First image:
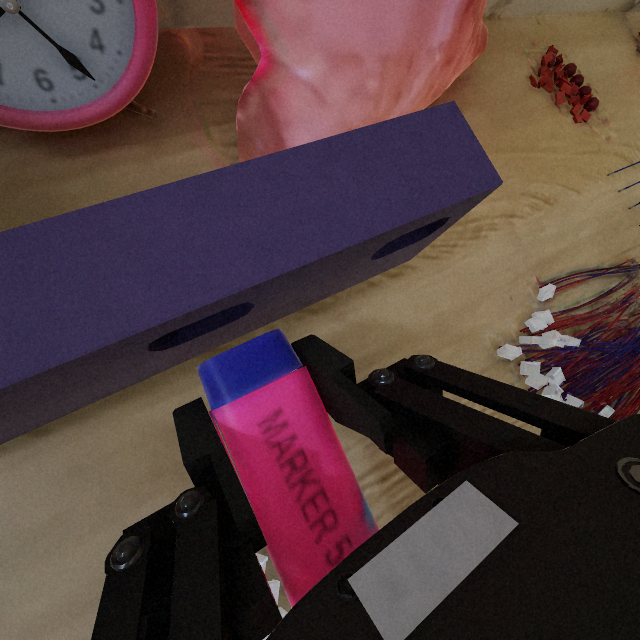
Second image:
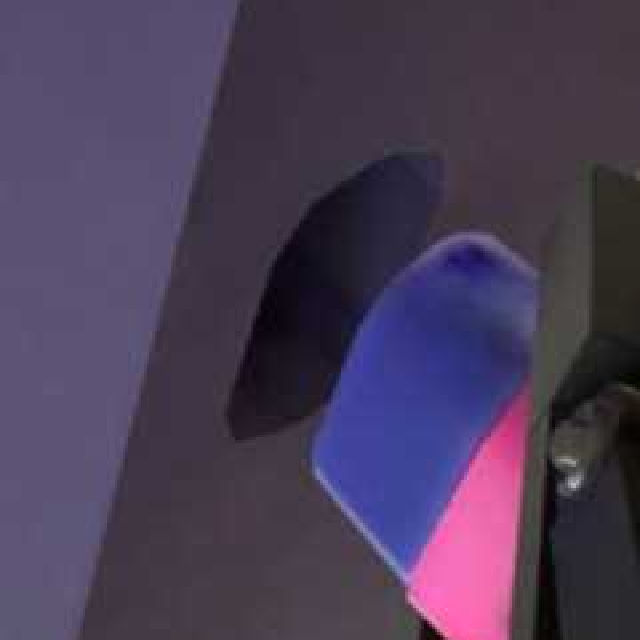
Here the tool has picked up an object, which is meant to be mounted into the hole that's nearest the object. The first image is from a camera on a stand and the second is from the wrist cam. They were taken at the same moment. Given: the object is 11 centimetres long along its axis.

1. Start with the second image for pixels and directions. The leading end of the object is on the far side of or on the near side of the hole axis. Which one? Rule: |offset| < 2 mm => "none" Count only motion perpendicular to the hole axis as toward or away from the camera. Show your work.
The second image: leading end at (398, 358), hole at (334, 303)
The first image: leading end at (240, 347), hole at (203, 327)
Let g be the gap along the axis, d the offset away from the second image's camera, and s the offset downward in the second image
s ≈ -0.4 mm
In the second image it looks 5.8 mm out along the axis: 0.91 g + 0.42 d = 5.8
In the first image it looks 5.9 mm across the axis (right is positive): -0.72 d - 0.69 s = 5.9
Solving: g = 10.0 mm, d = -7.8 mm
Answer: near side

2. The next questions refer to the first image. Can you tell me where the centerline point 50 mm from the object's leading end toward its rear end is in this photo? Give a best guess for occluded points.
(328, 533)

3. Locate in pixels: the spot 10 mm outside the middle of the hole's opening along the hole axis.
(219, 360)

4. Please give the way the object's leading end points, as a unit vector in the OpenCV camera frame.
[-0.45, -0.89, 0.10]

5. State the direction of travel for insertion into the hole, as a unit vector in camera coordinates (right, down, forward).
[-0.45, -0.89, 0.10]

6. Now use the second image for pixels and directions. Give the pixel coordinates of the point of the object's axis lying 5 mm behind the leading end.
(447, 406)

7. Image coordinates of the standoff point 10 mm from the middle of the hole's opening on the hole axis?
(422, 390)

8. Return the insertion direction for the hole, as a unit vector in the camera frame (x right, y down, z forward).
[-0.68, -0.66, 0.33]

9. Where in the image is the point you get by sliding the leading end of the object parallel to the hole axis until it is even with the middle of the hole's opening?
(305, 266)

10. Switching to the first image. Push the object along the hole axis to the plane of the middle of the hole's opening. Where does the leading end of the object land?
(224, 313)
